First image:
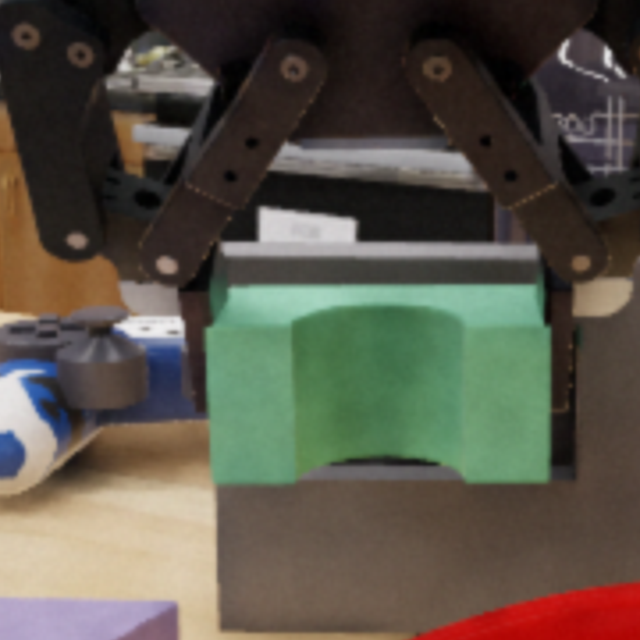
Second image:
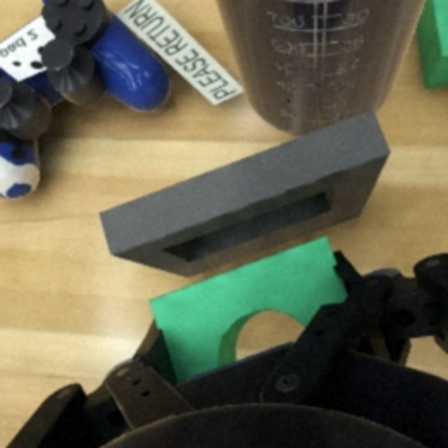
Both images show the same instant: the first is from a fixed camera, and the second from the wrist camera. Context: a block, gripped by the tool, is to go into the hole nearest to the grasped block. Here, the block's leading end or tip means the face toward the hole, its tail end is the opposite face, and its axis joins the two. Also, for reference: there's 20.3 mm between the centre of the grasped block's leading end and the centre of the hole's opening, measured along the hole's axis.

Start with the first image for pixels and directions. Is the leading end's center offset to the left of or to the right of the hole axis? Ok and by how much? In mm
10.9 mm left

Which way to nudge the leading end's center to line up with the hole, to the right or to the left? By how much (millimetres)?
10.9 mm right

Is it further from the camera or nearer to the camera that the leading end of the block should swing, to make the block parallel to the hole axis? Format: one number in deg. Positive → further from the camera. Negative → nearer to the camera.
1

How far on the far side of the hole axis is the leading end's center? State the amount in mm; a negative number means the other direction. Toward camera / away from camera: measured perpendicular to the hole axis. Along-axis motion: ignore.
-15.6

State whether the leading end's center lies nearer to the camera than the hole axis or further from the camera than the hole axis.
Nearer

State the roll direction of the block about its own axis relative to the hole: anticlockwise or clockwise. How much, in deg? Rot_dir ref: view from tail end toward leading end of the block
1° anticlockwise

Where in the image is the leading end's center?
(386, 359)

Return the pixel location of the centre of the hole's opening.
(425, 402)

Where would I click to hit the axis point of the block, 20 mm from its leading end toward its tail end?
(382, 384)

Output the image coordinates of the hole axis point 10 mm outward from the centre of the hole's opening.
(424, 414)

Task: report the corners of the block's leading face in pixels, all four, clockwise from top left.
(229, 285), (541, 284), (540, 431), (235, 433)

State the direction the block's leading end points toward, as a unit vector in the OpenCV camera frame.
[0.00, -0.23, 0.97]

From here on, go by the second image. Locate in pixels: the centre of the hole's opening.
(253, 228)

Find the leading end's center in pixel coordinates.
(243, 271)

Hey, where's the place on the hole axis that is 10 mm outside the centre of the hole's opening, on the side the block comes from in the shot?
(260, 248)

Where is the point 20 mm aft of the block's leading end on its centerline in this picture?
(258, 316)

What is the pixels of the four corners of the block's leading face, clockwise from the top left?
(147, 299), (326, 234), (324, 248), (178, 301)

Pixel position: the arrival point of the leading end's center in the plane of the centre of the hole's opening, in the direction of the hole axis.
(228, 228)

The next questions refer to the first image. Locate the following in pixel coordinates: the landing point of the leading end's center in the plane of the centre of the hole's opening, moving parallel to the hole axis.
(390, 338)
